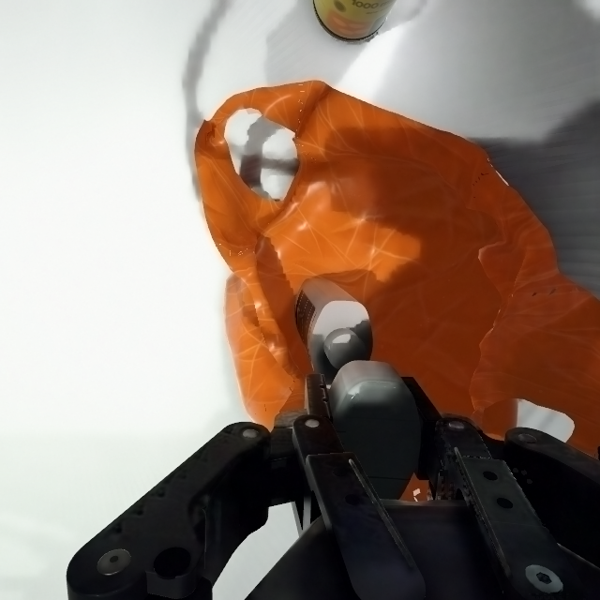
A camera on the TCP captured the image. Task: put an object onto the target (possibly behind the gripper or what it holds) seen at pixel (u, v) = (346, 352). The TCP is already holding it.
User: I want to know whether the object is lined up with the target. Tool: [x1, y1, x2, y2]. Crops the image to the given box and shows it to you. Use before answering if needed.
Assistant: [230, 260, 480, 510]
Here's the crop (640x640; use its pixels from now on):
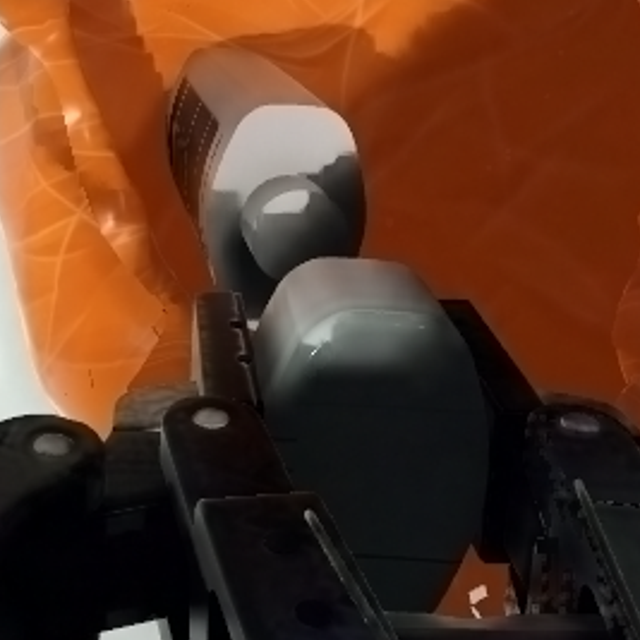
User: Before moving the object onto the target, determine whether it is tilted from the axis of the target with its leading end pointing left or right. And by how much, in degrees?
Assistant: right, 4°
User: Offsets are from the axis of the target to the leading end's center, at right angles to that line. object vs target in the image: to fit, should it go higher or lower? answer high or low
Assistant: high
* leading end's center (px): (342, 405)
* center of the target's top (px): (299, 238)
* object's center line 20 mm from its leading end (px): (370, 480)
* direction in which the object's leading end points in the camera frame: [-0.03, -0.20, 0.98]
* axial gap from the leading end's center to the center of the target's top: 41.8 mm
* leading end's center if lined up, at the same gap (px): (361, 323)
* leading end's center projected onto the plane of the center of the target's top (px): (284, 303)
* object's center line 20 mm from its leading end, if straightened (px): (382, 476)
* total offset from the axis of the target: 12.7 mm
